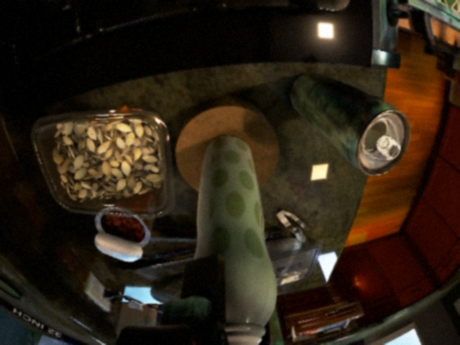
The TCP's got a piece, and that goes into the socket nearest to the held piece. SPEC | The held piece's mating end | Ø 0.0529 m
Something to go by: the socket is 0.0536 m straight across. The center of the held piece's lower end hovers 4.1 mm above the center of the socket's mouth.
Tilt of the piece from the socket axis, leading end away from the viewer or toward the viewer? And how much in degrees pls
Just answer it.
Toward, 2 deg

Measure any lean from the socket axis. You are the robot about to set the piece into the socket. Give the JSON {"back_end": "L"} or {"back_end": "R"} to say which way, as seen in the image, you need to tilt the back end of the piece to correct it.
{"back_end": "R"}

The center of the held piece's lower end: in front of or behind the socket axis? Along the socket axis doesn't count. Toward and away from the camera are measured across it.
In front

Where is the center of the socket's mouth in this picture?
(227, 157)

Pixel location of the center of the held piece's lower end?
(227, 156)

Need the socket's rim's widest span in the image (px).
47 px

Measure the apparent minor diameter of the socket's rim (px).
41 px

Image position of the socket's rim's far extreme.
(230, 176)

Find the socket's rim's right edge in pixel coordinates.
(251, 154)

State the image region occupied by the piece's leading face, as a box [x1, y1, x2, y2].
[204, 135, 251, 175]

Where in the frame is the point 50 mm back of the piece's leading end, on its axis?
(228, 183)

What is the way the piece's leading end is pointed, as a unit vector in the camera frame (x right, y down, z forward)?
[-0.02, -0.56, 0.83]

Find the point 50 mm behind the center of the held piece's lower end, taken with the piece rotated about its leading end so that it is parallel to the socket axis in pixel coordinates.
(231, 182)

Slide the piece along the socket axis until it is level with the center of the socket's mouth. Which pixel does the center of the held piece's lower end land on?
(227, 154)
